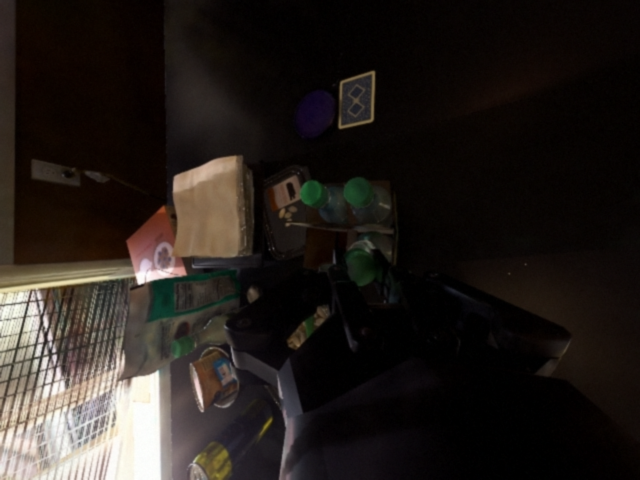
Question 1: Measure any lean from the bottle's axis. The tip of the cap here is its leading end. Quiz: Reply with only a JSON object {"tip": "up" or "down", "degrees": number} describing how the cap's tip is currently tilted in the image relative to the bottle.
{"tip": "up", "degrees": 16}
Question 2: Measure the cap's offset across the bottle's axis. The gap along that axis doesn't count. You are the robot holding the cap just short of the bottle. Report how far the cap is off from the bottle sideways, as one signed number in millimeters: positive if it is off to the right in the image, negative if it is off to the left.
+2 mm
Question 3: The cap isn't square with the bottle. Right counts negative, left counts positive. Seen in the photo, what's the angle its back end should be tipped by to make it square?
23°
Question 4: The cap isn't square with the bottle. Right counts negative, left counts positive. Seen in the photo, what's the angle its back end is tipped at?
-23°
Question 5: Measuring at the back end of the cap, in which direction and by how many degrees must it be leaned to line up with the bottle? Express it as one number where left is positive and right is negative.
+23°
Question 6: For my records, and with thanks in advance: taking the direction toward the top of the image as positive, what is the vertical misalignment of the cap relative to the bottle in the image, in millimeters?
-7 mm
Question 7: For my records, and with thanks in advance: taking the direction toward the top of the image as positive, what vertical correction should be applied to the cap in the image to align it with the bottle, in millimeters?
+7 mm
